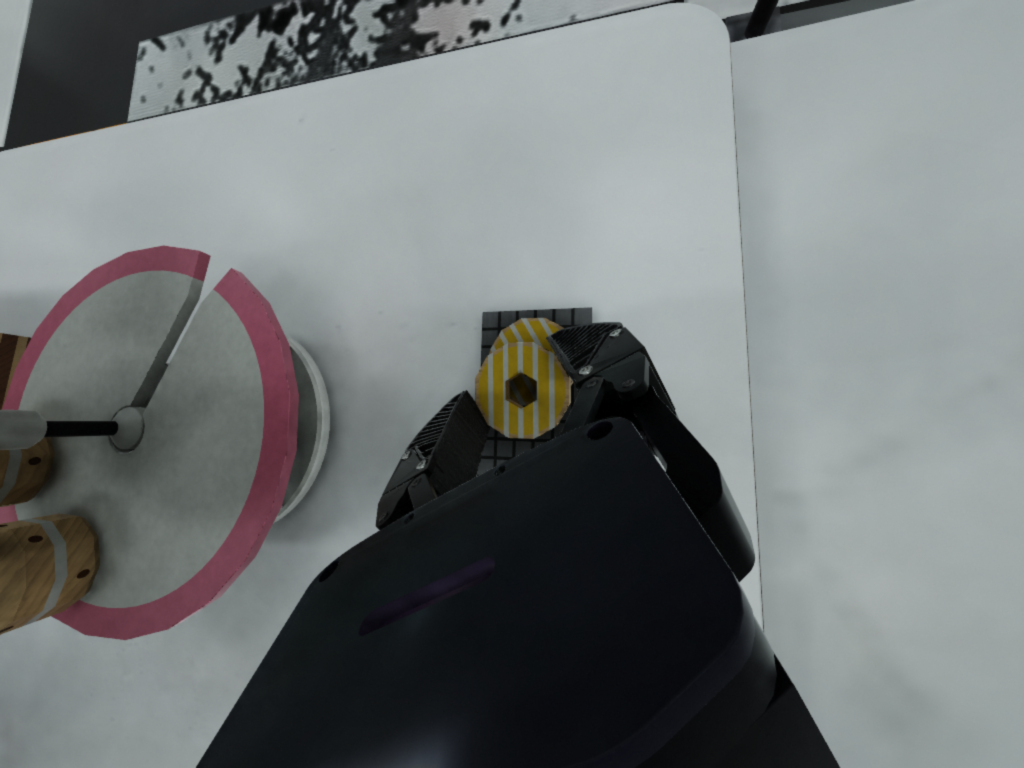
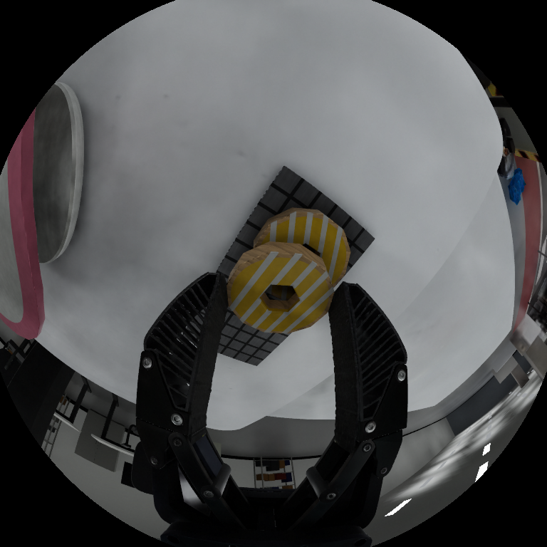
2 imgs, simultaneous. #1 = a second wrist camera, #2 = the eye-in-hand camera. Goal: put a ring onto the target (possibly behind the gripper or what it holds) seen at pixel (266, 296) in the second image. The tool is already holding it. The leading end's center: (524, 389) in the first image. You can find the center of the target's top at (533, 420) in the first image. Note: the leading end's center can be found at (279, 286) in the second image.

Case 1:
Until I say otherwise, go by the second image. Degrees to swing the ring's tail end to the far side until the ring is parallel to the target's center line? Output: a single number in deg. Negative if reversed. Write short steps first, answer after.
If it were straight, the ring would be seen about 34° from end-on
It's seen about 39° from end-on
Its tail end leans 39 - 34 = 5° to the far side, so its leading end points to the near side
Answer: -5

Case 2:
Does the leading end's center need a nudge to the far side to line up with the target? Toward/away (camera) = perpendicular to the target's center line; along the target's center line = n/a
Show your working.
Leading end at (279, 286), target at (266, 296)
Gap along the axis ≈ 14.7 mm
Pushed straight on, it lands at (277, 273)
Its miss has a component of 21.4 px to the near side
Scale that way ≈ 1.32 px/mm
Offset = 21.4 / 1.32 = 16.2 mm
Answer: Yes

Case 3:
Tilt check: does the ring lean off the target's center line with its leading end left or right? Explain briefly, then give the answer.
Leading end at (279, 286)
10 mm back along its center line: (279, 299)
If it were straight, that would be at (282, 297)
The difference has a component of 2.3 px left
At about 1.97 px/mm, that's 2.3 / 1.97 = 1.2 mm
Its tail end leans asin(1.2 / 10) = 7° that way, so its leading end points right
Answer: Right
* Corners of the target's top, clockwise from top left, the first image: (482, 311), (592, 306), (592, 547), (473, 535)
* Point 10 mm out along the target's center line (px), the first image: (531, 420)
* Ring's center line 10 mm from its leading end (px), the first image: (520, 390)
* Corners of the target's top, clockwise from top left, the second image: (284, 164), (375, 238), (256, 366), (180, 337)
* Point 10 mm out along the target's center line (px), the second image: (266, 306)
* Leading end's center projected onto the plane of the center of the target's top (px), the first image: (528, 392)

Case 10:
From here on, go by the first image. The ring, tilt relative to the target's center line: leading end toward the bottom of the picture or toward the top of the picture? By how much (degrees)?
8° up
